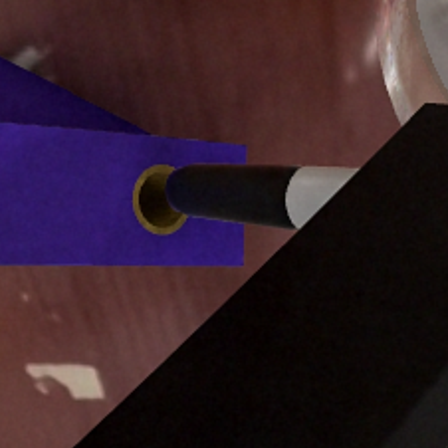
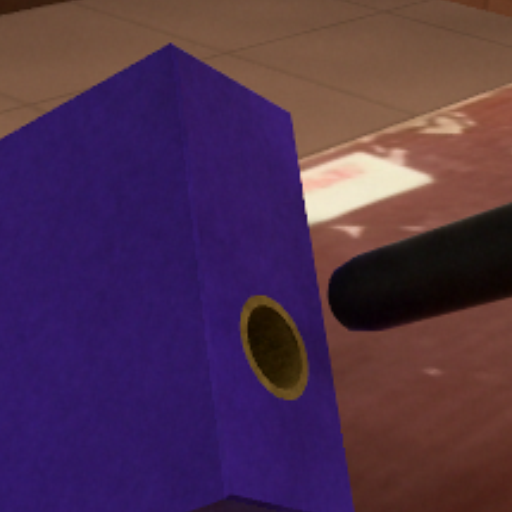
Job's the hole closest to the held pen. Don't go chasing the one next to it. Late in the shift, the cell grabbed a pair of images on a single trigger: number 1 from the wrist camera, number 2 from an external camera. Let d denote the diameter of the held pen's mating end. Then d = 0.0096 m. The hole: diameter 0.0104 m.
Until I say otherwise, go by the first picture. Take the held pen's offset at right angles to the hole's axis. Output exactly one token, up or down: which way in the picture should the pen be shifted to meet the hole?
down

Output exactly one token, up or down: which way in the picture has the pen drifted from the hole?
up

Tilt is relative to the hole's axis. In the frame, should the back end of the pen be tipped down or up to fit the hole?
up

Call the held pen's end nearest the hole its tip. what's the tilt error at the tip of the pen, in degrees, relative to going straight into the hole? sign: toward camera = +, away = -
+7°

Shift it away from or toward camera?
Away
